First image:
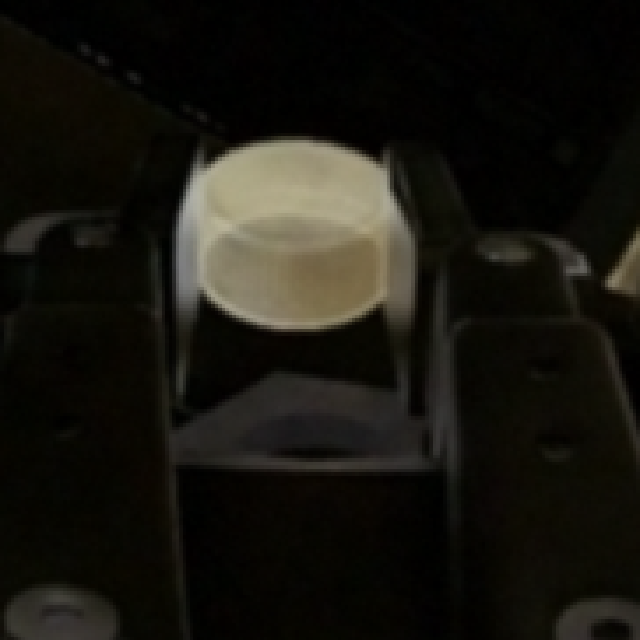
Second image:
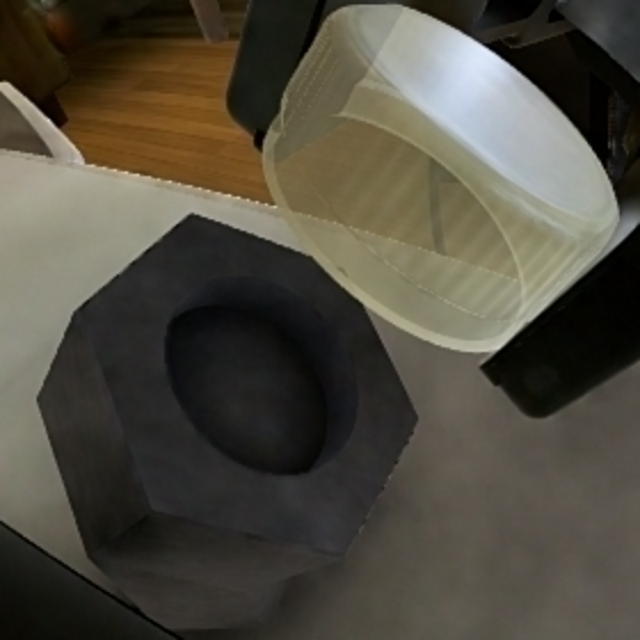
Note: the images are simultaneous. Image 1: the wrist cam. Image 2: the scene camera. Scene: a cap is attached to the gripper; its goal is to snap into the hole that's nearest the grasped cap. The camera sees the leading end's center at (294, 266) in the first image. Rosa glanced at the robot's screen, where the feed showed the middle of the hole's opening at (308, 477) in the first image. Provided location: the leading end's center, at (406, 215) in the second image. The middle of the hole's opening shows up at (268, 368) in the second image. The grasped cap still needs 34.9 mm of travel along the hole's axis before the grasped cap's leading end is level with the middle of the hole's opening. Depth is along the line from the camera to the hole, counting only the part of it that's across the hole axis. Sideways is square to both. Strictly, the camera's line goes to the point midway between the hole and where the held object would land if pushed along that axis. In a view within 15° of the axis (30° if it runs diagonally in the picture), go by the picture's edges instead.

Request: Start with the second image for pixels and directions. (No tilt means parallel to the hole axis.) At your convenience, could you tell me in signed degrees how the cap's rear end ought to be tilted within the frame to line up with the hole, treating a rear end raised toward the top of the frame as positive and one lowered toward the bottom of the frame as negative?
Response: -5°
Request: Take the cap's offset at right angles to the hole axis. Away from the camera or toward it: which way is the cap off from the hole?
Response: toward
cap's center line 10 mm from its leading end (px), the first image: (297, 206)
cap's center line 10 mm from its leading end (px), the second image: (471, 126)
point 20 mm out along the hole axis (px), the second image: (354, 284)
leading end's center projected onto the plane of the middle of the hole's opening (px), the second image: (232, 392)
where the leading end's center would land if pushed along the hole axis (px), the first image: (309, 445)
